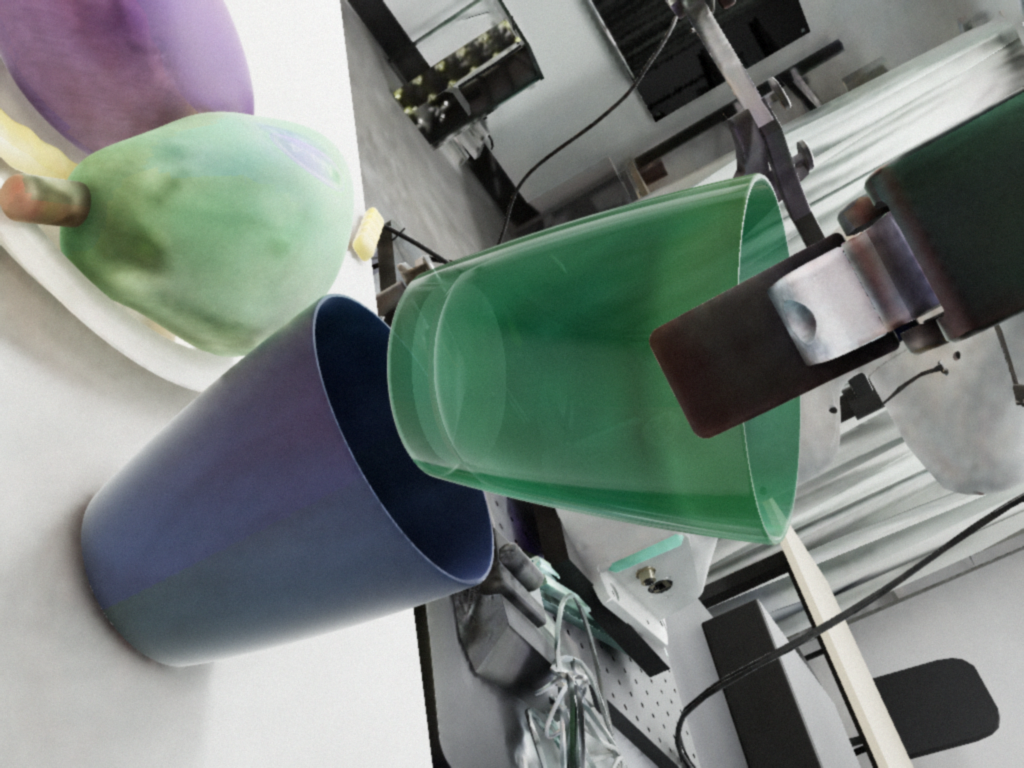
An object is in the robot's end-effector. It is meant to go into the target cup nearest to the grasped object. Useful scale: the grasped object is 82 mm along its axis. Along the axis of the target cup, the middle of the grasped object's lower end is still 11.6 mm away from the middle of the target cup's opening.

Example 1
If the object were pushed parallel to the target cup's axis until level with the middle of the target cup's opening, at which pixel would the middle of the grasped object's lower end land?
[397, 395]
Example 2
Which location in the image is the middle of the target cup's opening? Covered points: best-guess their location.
[407, 436]
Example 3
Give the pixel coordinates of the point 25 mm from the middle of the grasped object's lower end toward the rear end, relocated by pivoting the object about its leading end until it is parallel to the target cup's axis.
[523, 326]
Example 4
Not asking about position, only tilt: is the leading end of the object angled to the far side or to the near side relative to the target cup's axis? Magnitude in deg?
12 degrees to the far side
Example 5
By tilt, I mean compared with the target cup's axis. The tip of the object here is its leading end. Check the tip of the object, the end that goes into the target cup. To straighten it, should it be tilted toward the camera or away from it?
Toward the camera
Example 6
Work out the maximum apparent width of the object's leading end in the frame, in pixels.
208
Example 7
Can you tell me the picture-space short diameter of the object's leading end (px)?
95
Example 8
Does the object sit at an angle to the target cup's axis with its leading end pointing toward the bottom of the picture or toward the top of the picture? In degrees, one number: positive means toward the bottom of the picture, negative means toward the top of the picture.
-23
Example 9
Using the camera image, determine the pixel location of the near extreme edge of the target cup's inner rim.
[353, 469]
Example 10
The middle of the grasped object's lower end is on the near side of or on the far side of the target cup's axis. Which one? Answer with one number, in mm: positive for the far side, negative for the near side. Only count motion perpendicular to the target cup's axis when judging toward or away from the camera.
7
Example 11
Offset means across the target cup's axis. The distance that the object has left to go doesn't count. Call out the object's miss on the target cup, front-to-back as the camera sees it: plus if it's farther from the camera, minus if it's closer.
+7 mm
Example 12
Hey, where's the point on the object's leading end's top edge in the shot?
[421, 271]
